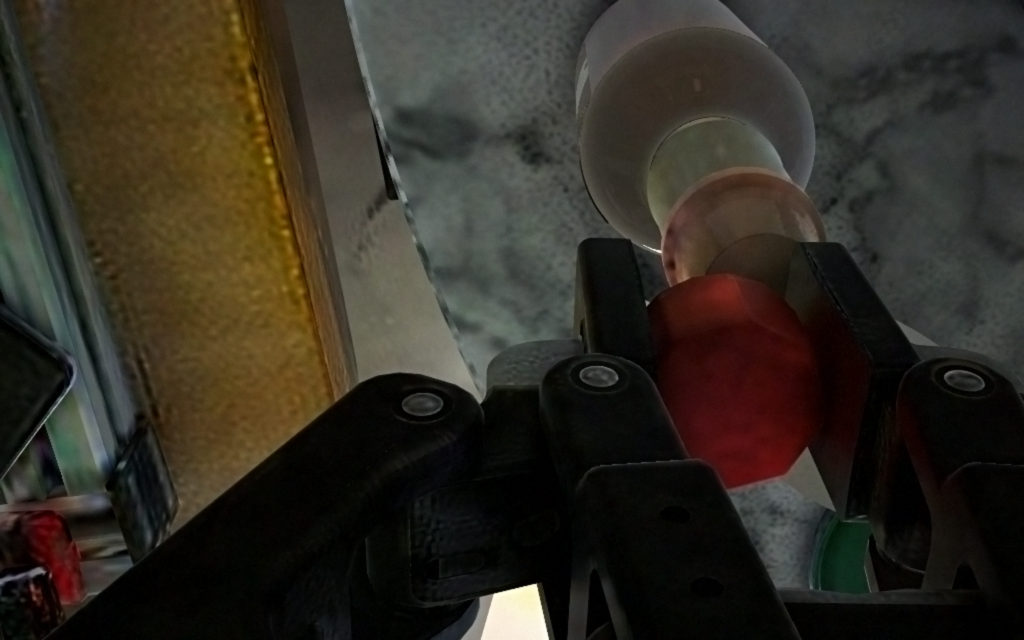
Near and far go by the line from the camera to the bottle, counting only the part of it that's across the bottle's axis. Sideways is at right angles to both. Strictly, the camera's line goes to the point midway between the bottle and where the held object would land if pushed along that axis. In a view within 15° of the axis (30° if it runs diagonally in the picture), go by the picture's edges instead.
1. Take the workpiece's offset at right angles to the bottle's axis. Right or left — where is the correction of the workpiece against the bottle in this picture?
Right
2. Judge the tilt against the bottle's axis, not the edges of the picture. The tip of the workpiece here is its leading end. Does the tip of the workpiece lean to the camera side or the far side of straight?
It leans to the camera side, by 6°.
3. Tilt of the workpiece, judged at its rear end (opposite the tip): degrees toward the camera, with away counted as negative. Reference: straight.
-6°
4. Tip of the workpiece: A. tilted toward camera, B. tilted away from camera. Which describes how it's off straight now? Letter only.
A
